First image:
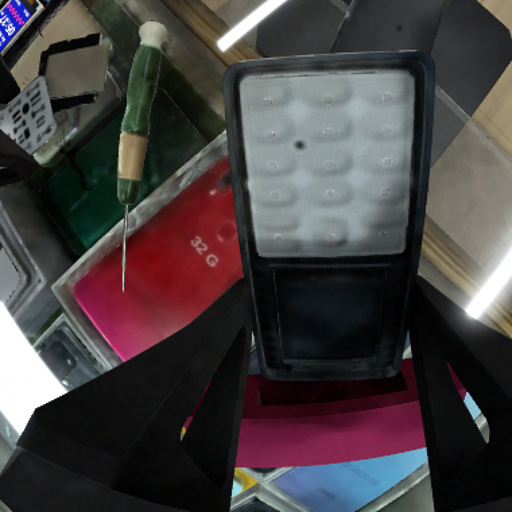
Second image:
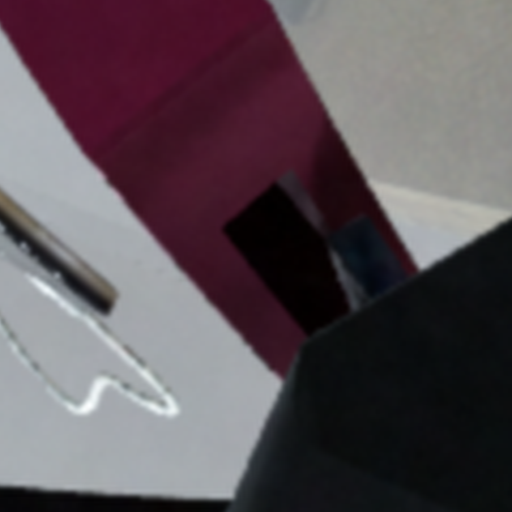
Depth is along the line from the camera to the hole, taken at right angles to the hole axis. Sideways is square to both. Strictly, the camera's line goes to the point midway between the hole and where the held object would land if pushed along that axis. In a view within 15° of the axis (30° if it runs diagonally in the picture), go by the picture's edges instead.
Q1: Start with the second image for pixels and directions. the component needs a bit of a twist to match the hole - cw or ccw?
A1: ccw

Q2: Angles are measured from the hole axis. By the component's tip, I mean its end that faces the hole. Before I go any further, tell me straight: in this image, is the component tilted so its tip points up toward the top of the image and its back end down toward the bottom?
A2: Yes

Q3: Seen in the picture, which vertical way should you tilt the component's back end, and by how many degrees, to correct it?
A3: Up, 7°

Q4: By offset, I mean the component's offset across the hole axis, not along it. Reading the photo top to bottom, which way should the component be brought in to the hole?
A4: Toward the bottom
